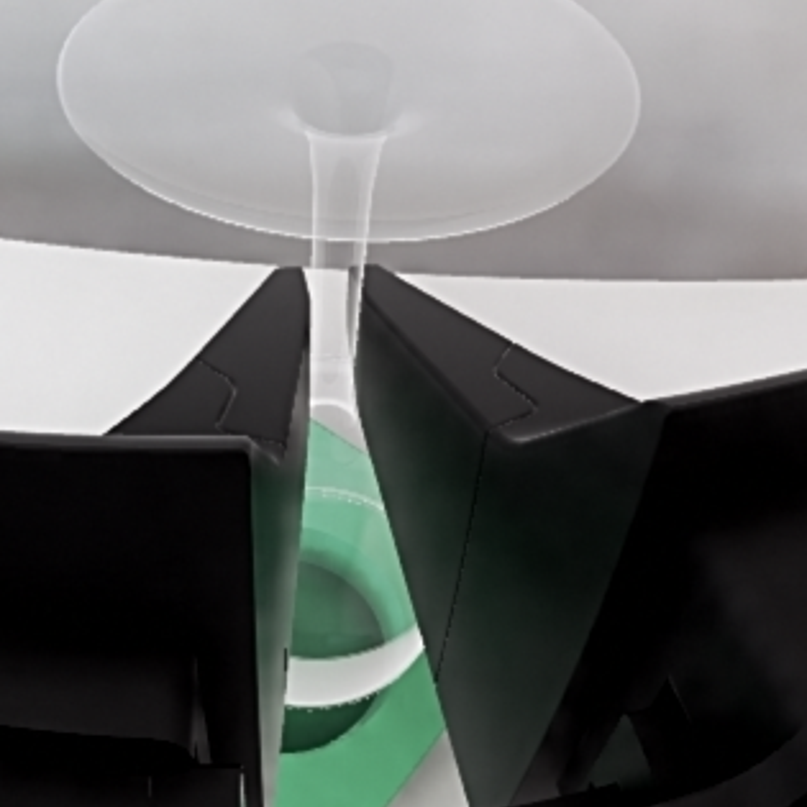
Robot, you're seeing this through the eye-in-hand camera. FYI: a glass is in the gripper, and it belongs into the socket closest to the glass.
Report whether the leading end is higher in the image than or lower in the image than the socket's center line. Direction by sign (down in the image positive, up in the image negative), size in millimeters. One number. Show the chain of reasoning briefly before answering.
Leading end at [310, 595], socket at [280, 636]
Gap along the axis ≈ 18.5 mm
Pushed straight in, it lands at [305, 610]
Its miss has a component of 25.3 px up in the image
Scale that way ≈ 3.91 px/mm
Offset = 25.3 / 3.91 = 6.5 mm
Answer: -6.5

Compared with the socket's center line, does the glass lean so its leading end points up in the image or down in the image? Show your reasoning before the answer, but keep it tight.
Leading end at [310, 595]
50 mm back along its center line: [322, 486]
If it were straight, that would be at [327, 531]
The difference has a component of 45.9 px up in the image
At about 5.59 px/mm, that's 45.9 / 5.59 = 8.2 mm
Its upper end leans asin(8.2 / 50) = 9° that way, so its leading end points down in the image
Answer: Down

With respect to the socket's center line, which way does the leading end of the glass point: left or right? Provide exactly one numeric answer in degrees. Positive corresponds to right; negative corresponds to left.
1
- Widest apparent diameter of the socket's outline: 250 px
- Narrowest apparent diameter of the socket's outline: 227 px
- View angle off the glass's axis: 22 degrees
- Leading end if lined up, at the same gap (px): [282, 623]
